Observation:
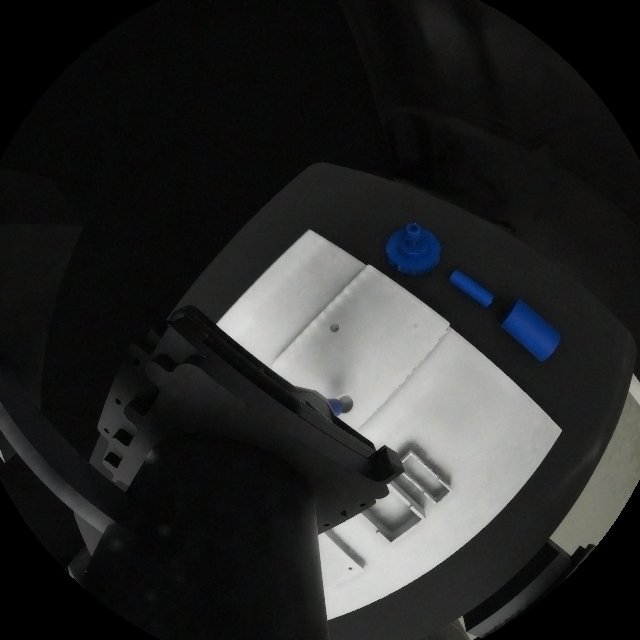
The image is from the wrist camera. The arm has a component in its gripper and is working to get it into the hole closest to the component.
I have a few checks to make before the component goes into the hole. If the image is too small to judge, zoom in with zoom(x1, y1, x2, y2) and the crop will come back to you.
zoom(290, 370, 390, 470)
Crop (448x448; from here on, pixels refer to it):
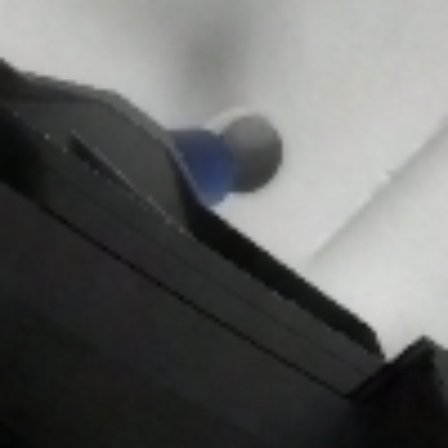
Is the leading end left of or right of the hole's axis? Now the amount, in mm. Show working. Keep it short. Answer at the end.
Leading end at (195, 169), hole at (239, 151)
Gap along the axis ≈ 19.7 mm
Pushed straight in, it lands at (222, 171)
Its miss has a component of 18.0 px left
Scale that way ≈ 4.88 px/mm
Offset = 18.0 / 4.88 = 3.7 mm
Answer: 3.7 mm left
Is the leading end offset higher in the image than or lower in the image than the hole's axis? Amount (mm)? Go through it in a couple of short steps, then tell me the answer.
Leading end at (195, 169), hole at (239, 151)
Gap along the axis ≈ 19.7 mm
Pushed straight in, it lands at (222, 171)
Its miss has a component of 19.8 px down in the image
Scale that way ≈ 4.92 px/mm
Offset = 19.8 / 4.92 = 4.0 mm
Answer: 4.0 mm lower
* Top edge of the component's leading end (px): (194, 127)
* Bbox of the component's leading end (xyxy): [156, 127, 236, 211]
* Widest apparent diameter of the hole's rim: 85 px
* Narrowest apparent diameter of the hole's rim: 82 px
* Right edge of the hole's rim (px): (282, 149)
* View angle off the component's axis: 24°
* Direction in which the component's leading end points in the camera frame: [0.44, 0.26, 0.86]
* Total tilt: 9°
